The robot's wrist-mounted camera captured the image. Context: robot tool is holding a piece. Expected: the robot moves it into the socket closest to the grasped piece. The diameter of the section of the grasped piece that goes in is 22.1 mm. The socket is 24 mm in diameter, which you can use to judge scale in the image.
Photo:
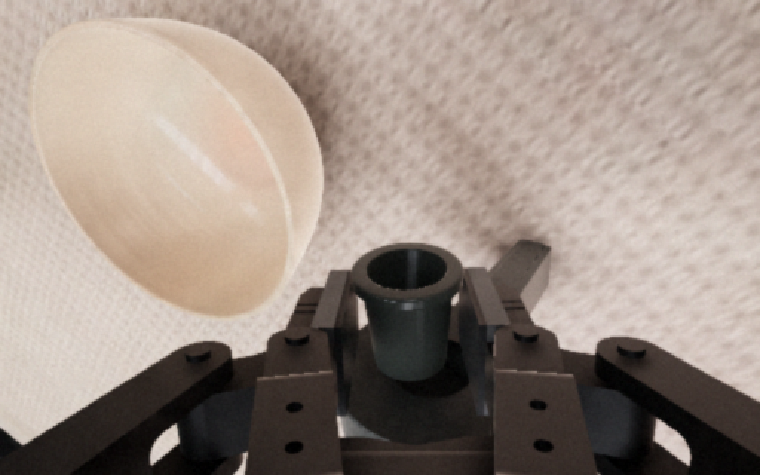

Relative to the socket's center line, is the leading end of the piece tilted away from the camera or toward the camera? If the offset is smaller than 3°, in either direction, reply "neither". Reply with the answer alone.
Toward
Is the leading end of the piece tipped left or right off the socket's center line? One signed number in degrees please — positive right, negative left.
-2
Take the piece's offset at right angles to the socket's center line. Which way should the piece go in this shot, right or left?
It should go right.
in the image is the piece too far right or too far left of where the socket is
too far left
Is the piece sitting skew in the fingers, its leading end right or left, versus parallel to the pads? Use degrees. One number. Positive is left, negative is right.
-1
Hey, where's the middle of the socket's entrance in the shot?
[433, 365]
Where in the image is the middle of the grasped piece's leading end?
[410, 359]
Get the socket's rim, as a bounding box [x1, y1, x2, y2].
[391, 337, 475, 397]
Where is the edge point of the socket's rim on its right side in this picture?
[475, 363]
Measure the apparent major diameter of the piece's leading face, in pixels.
71 px
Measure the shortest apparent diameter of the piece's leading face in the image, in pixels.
46 px
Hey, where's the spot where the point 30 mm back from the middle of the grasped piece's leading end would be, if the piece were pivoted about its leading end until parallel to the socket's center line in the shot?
[403, 274]
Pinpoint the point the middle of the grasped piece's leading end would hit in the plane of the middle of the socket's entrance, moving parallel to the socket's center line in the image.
[411, 367]
